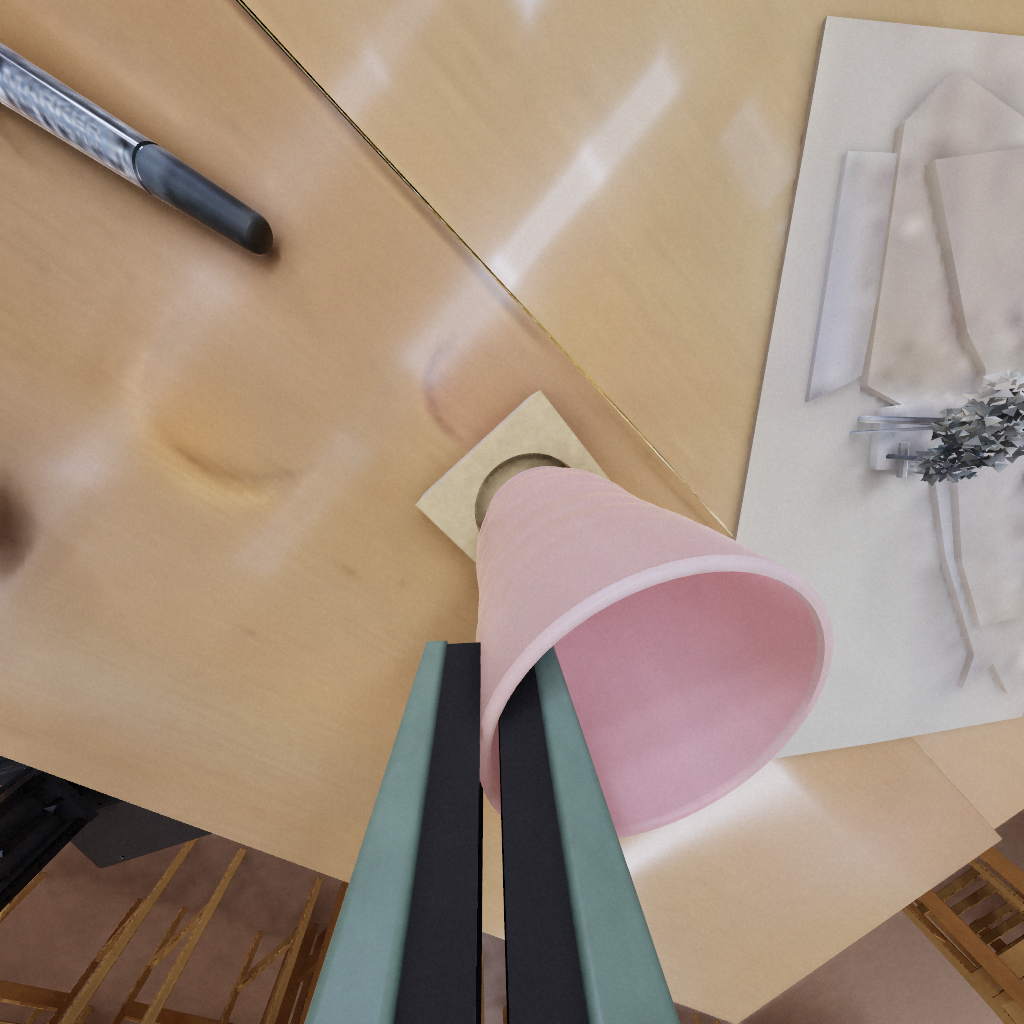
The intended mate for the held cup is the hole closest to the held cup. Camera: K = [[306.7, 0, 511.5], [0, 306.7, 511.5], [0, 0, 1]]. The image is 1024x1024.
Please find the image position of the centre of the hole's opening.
(532, 511)
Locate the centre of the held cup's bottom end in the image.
(542, 523)
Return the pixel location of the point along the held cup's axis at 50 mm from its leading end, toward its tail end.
(581, 576)
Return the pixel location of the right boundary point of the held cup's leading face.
(596, 520)
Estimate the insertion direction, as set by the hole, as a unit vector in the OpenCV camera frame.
[-0.11, -0.26, 0.96]
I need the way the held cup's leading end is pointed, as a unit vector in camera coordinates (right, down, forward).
[-0.19, -0.35, 0.92]
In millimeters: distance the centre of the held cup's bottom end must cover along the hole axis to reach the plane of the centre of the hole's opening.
17.8 mm
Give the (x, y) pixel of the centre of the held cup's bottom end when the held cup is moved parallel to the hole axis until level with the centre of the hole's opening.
(536, 514)
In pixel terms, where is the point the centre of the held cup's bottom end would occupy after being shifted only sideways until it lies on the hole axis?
(538, 520)
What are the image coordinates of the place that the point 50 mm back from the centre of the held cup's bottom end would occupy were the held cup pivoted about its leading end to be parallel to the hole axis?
(572, 566)
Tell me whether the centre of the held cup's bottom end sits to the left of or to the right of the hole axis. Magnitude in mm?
Right, 2.3 mm
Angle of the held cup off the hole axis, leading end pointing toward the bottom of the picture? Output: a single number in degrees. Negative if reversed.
-5.2
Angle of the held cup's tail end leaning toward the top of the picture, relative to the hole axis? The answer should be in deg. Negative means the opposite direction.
-5.2
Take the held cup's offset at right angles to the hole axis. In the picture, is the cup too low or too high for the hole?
It's too low in the picture.
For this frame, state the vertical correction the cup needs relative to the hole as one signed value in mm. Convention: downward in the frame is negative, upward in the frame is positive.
+1.9 mm
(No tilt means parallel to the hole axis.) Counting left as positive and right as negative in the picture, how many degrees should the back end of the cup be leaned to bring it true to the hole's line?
4.3°
